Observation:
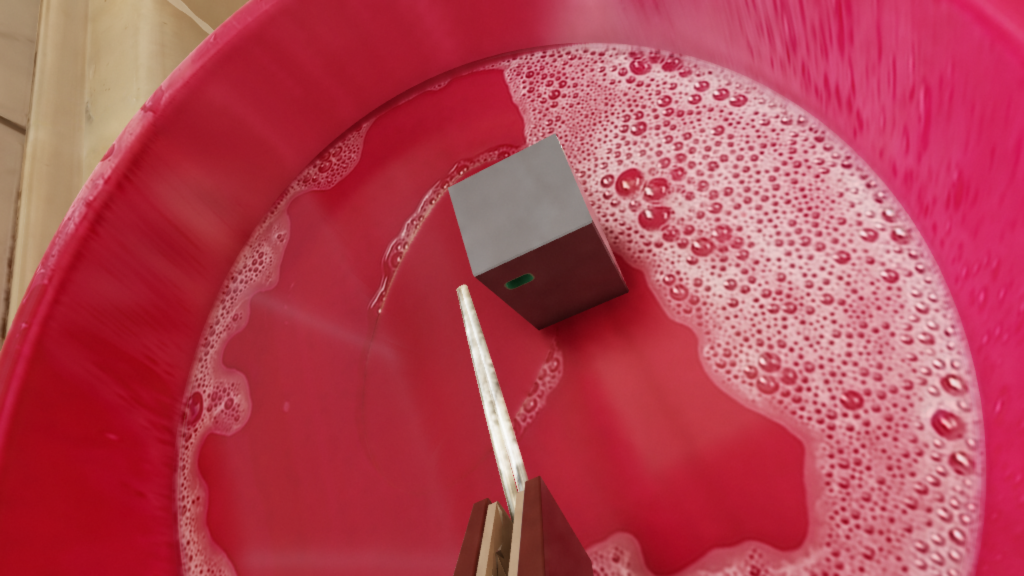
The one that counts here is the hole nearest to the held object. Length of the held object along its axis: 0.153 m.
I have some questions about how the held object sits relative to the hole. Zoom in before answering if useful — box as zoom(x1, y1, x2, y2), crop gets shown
zoom(340, 150, 640, 450)
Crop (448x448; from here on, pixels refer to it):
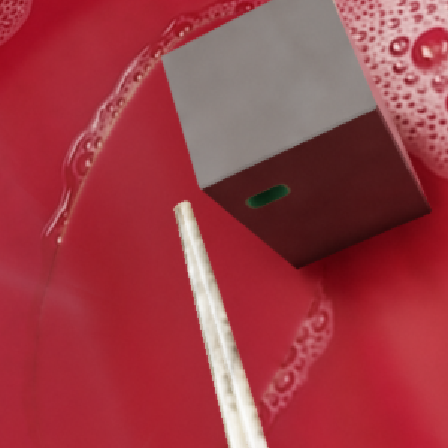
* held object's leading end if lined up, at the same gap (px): (272, 208)
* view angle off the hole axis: 63°

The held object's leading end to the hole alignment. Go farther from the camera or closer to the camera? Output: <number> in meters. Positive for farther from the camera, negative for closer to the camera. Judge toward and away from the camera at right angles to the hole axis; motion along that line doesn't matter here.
0.0129

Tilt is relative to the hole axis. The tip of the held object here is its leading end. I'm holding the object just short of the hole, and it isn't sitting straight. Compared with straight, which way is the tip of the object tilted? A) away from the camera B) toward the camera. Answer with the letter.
A

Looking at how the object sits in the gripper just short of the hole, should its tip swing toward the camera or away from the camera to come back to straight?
Its tip should swing 8° toward the camera.
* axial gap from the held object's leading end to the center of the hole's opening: 0.0028 m
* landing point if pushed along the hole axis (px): (177, 191)
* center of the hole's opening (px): (268, 196)
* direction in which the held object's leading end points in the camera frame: [-0.27, -0.78, 0.56]
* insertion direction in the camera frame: [-0.28, -0.85, 0.44]
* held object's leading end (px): (181, 204)
